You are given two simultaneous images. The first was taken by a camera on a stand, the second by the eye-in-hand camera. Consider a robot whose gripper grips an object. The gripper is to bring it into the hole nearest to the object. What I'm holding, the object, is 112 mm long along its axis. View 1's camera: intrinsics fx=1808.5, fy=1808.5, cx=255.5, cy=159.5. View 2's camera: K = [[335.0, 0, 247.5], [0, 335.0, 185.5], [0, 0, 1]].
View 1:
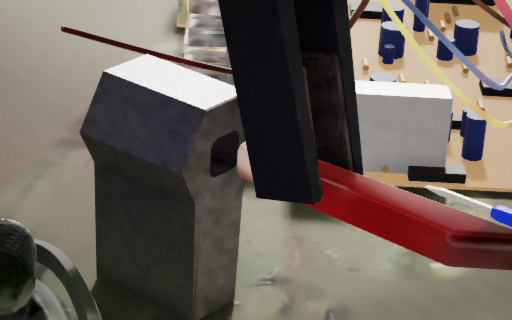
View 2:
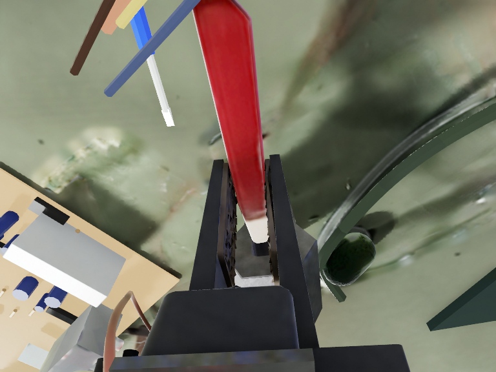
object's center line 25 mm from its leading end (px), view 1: x=298, y=177
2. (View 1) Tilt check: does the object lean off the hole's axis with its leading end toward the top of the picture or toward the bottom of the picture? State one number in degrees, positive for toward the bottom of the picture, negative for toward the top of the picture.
1
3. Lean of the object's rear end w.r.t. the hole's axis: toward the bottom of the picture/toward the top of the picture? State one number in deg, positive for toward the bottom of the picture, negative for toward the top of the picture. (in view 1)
-1
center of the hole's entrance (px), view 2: x=267, y=244
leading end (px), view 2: x=261, y=236
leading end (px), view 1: x=241, y=156
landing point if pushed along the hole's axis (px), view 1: x=228, y=150
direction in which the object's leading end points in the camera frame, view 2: [0.17, 0.85, 0.50]
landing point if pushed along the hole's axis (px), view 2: x=263, y=246
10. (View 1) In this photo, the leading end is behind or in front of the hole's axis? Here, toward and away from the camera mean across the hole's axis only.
behind
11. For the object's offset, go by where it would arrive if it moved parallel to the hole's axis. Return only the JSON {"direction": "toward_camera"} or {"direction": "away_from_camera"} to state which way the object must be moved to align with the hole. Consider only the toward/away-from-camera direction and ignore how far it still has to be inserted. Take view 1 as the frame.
{"direction": "toward_camera"}
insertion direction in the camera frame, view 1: [-0.78, -0.31, 0.54]
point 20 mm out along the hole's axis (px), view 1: x=269, y=171
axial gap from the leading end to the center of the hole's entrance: 6.0 mm
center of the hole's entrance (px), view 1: x=224, y=154
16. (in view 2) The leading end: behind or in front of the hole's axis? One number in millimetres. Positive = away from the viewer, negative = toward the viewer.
-0.3
